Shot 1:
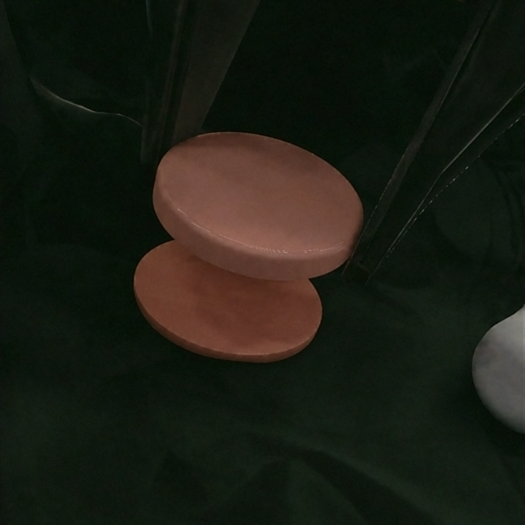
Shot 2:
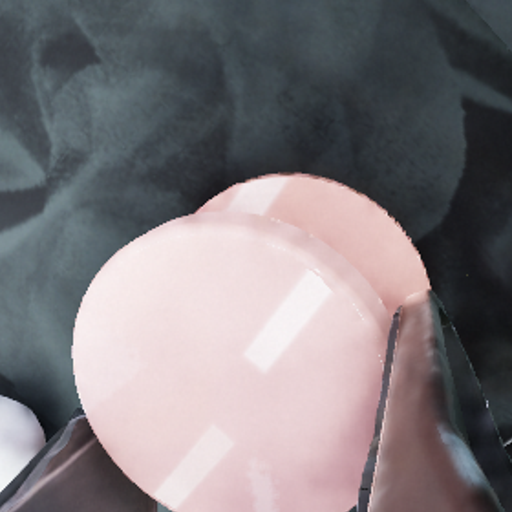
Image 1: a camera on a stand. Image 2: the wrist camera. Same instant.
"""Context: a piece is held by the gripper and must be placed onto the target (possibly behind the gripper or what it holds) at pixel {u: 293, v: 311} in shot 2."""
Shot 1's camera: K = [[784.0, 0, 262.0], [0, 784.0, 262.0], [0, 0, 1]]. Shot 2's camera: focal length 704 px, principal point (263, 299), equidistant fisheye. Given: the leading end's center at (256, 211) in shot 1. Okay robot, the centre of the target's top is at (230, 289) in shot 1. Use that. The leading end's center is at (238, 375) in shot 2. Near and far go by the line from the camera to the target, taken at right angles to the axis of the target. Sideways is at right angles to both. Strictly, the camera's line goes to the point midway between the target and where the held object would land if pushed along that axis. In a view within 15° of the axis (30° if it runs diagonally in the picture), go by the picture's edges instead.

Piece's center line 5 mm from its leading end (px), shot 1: (260, 196)
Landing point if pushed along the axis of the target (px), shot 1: (233, 296)
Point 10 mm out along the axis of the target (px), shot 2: (282, 332)
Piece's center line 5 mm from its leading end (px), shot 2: (228, 389)
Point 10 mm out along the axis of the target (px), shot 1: (237, 262)

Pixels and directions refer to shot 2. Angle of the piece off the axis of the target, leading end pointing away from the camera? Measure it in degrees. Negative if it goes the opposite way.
1
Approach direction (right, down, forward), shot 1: [-0.23, 0.81, 0.54]

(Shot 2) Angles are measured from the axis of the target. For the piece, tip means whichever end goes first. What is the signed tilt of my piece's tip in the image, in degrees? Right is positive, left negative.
5°
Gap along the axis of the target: 30 mm
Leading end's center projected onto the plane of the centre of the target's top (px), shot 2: (278, 305)

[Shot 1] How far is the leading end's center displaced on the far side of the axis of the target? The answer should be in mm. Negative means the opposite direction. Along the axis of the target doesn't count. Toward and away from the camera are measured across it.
-3

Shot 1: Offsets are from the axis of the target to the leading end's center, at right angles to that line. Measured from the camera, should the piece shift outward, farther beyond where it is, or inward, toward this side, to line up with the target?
Outward
